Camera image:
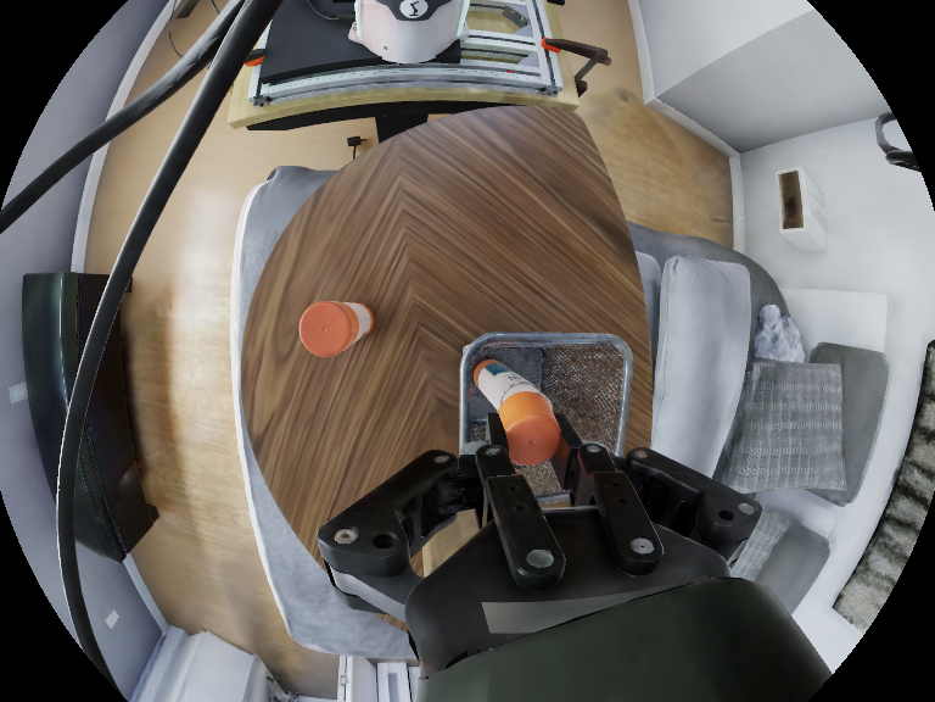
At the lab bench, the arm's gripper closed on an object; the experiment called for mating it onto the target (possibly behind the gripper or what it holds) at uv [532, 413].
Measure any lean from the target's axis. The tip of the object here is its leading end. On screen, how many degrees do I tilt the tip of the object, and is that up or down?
11°, down
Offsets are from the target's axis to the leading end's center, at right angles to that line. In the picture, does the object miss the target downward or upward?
It misses upward in the picture.
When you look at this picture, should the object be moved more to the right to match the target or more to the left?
right
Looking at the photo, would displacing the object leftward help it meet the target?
No
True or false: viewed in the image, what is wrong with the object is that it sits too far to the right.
False
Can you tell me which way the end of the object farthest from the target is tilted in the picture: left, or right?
Left
